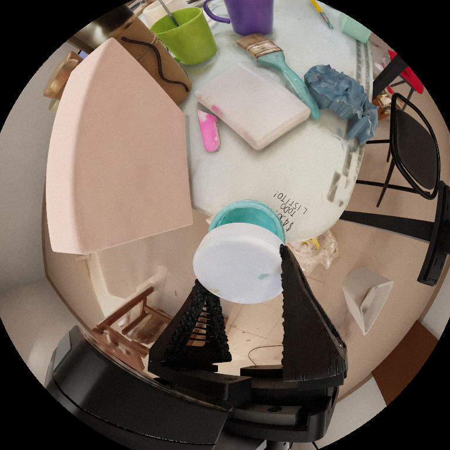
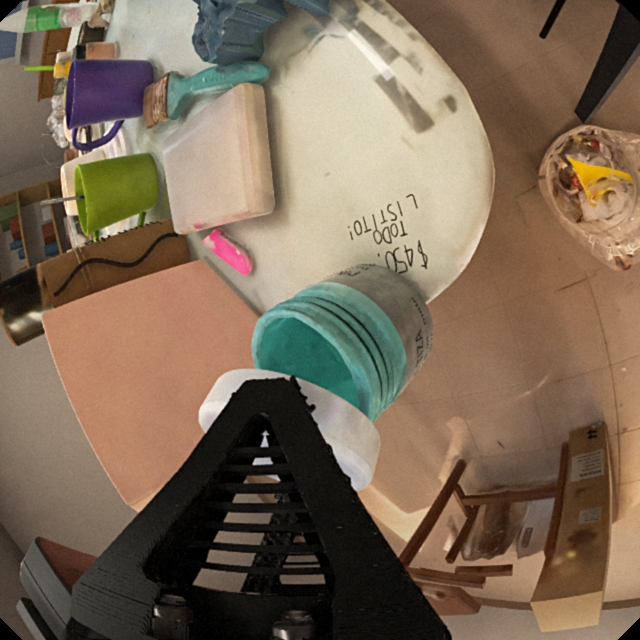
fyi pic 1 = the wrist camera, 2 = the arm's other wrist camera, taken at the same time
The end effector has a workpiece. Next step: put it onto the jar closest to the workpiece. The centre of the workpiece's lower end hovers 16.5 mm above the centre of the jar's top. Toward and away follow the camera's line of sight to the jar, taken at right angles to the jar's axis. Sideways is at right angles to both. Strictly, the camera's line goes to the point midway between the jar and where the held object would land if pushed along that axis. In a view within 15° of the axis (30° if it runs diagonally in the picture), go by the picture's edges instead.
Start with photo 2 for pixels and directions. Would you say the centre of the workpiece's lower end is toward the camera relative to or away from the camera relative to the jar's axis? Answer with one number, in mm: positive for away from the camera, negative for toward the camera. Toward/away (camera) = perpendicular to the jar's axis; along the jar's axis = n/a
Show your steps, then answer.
Photo 2: leading end at (294, 424), jar at (301, 381)
Photo 1: leading end at (243, 261), jar at (245, 242)
Let g be the gap along the axis, d the offset away from photo 2's camera, and s the offset downward in photo 2
s ≈ 11.7 mm
In photo 2 it looks 12.9 mm out along the axis: 0.83 g + 0.56 d - 0.03 s = 12.9
In photo 1 it looks 3.2 mm across the axis (right is positive): -0.97 d + 0.22 s = 3.2
Solving: g = 16.4 mm, d = -0.6 mm
Final answer: -0.6
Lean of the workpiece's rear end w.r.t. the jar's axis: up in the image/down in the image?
down
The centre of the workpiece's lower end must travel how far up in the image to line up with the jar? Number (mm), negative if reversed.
11.7
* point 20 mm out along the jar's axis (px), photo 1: (243, 248)
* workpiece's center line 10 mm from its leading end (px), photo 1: (240, 271)
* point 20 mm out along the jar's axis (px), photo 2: (268, 407)
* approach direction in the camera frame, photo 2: [0.62, -0.37, 0.69]
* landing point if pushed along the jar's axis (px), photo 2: (319, 402)
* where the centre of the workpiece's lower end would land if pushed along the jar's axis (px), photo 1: (244, 255)
